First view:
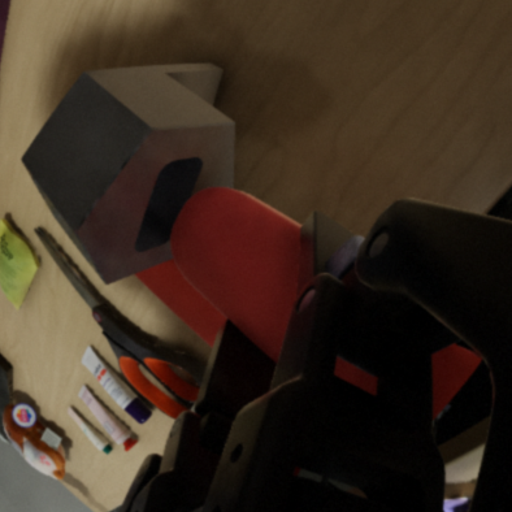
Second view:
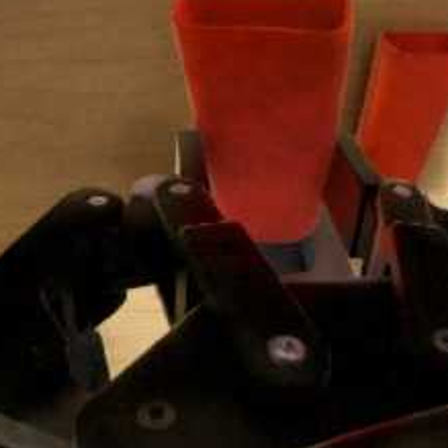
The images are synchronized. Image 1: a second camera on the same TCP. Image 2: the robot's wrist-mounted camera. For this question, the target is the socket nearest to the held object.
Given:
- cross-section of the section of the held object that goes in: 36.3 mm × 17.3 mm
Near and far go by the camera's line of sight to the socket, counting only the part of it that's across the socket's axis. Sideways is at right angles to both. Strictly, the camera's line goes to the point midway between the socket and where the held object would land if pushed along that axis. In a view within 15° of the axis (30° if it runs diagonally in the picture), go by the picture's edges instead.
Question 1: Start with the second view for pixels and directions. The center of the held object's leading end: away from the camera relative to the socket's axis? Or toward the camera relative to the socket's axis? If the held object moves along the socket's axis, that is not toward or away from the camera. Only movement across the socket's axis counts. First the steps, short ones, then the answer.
The second view: leading end at [269, 226], socket at [264, 254]
The first view: leading end at [188, 214], socket at [167, 206]
Let g be the gap along the axis, d the offset away from the second view's camera, and s the offset to the right in the second view
s ≈ -0.1 mm
In the second view it looks 10.5 mm out along the axis: 0.46 g + 0.89 d = 10.5
In the first view it looks 7.5 mm out along the axis: 0.86 g + 0.49 d + 0.16 s = 7.5
Solving: g = 2.9 mm, d = 10.3 mm
Answer: Away
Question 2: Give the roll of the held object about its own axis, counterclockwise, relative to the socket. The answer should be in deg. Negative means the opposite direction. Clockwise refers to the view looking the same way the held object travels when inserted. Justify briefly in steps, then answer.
Across its leading end, its midline runs from [244, 224] to [295, 229]
Matched to the socket, that would run from [244, 232] to [294, 221]
So it's rolled about 20° clockwise
Answer: -20
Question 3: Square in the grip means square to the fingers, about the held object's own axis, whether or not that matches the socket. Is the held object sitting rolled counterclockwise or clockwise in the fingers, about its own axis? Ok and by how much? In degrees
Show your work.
Across its leading end, its midline runs from [244, 224] to [295, 229]
Square in the fingers, that would run from [244, 228] to [295, 224]
So it's rolled about 11° clockwise
Answer: Clockwise, 11°
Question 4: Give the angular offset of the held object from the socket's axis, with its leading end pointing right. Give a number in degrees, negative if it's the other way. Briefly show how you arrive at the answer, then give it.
Leading end at [269, 226]
50 mm back along its center line: [268, 146]
If it were straight, that would be at [284, 146]
The difference has a component of 16.2 px left
At about 3.24 px/mm, that's 16.2 / 3.24 = 5.0 mm
Its tail end leans asin(5.0 / 50) = 6° that way, so its leading end points right
Answer: +6
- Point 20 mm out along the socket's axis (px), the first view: [206, 244]
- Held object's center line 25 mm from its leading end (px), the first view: [240, 253]
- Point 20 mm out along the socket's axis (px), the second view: [269, 228]
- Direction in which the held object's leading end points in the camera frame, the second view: [0.18, 0.57, 0.80]
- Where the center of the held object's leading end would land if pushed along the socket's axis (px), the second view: [268, 230]
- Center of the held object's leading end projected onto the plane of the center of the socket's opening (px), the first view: [183, 210]
